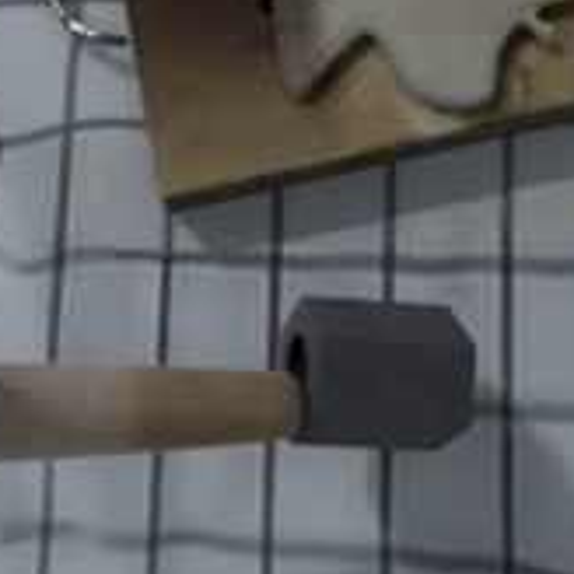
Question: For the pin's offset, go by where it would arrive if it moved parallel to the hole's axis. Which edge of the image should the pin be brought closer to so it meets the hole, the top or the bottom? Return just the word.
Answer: top
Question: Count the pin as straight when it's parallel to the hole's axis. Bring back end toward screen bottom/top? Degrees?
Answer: Toward screen top, 4°
